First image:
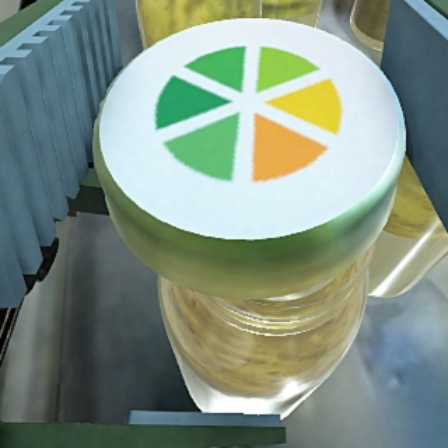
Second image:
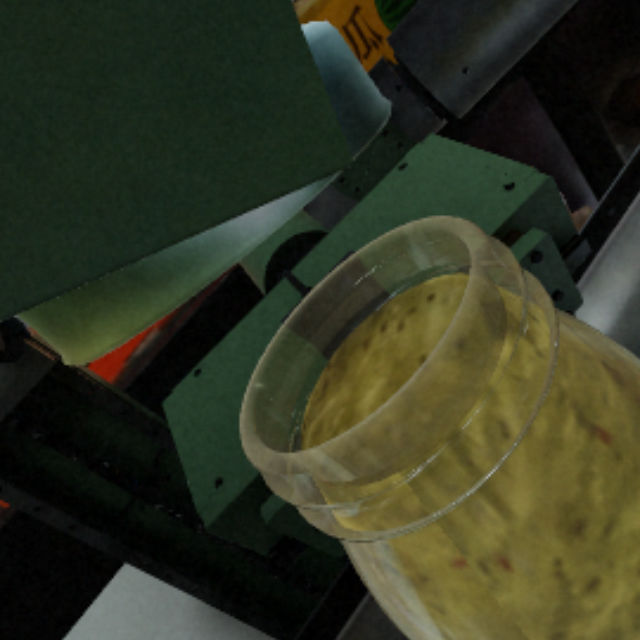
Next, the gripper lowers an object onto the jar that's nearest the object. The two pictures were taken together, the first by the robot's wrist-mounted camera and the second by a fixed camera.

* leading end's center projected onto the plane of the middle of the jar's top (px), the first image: (245, 197)
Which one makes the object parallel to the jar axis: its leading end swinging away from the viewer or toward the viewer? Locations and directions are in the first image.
away
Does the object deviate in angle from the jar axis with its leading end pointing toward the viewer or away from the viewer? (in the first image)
toward
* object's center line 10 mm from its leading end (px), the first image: (249, 112)
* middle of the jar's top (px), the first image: (277, 193)
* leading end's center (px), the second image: (234, 226)
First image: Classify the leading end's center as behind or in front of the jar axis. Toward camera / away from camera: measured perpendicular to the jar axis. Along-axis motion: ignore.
in front
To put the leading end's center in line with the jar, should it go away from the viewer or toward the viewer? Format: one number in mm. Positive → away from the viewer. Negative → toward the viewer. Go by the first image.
2.3
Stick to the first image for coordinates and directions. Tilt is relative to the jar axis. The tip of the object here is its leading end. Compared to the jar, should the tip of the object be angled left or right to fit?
Left.
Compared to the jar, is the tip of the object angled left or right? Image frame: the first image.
Right.
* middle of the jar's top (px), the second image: (350, 326)
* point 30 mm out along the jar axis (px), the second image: (177, 162)
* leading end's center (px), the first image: (250, 149)
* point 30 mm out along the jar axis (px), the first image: (295, 110)
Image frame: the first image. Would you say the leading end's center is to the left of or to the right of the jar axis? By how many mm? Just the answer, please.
6.8 mm left
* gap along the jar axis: 19.3 mm
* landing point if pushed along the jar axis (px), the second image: (330, 317)
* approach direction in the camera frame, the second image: [0.62, 0.64, 0.45]
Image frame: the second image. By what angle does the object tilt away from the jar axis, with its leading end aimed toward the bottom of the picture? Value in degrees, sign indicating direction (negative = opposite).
6
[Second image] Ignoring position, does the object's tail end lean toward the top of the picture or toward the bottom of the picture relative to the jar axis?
up
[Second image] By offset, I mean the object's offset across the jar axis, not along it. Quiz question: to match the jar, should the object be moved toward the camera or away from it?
Toward it
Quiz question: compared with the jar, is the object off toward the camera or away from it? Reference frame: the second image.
Away from it
